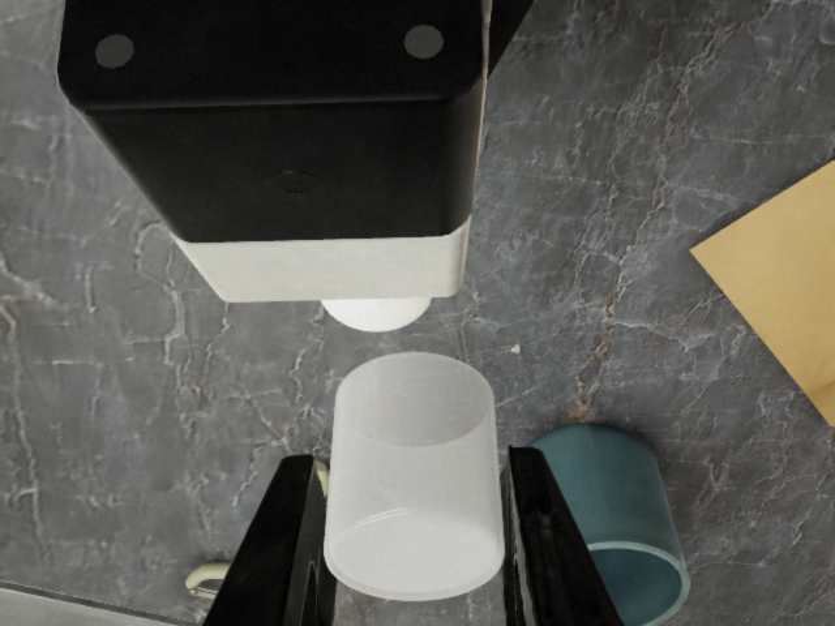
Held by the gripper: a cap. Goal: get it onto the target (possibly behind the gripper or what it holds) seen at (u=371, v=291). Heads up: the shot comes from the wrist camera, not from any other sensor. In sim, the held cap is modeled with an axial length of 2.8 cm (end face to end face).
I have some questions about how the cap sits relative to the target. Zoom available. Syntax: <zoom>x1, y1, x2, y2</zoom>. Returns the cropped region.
<zoom>90, 126, 590, 626</zoom>
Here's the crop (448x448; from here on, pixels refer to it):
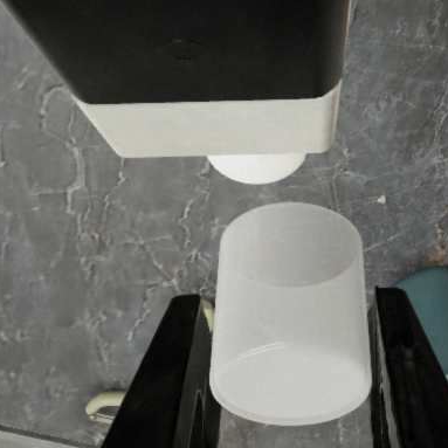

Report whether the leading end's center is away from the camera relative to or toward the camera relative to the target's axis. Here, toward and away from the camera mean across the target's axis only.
Toward

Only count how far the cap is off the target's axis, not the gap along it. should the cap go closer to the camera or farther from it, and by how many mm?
farther from the camera, 1 mm

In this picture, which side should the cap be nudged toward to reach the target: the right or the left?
It should be nudged toward the left.

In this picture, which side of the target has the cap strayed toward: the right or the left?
It has strayed toward the right.

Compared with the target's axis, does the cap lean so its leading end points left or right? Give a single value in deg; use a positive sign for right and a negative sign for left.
-1

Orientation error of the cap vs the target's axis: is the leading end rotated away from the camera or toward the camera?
Toward

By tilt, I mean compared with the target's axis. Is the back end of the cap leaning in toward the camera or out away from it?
away

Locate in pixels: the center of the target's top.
[252, 148]

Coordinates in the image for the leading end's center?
[291, 248]

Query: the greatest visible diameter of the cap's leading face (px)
142 px

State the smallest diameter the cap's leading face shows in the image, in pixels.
87 px

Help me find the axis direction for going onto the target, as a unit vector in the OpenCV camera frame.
[0.00, -0.62, 0.79]

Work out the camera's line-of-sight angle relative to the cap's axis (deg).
52°

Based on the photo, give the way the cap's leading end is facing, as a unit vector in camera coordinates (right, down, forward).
[0.00, -0.72, 0.69]

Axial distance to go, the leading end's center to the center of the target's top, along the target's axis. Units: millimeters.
30 mm

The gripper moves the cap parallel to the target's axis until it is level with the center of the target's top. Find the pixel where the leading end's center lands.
[292, 147]
